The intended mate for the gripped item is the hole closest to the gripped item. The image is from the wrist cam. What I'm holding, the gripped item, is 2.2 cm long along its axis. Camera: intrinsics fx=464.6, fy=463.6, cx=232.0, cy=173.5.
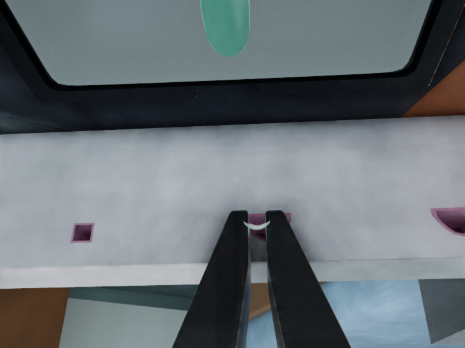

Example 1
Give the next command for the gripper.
Tilt the gripped item's rear end 25° farther from the camera, pivoting on its leading end. Shift the gripped item 2 mm right. Then slide it straight in.
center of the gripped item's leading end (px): (257, 225)
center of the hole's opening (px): (266, 227)
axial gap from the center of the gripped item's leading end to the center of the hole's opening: 1 mm
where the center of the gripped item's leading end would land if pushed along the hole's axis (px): (257, 227)
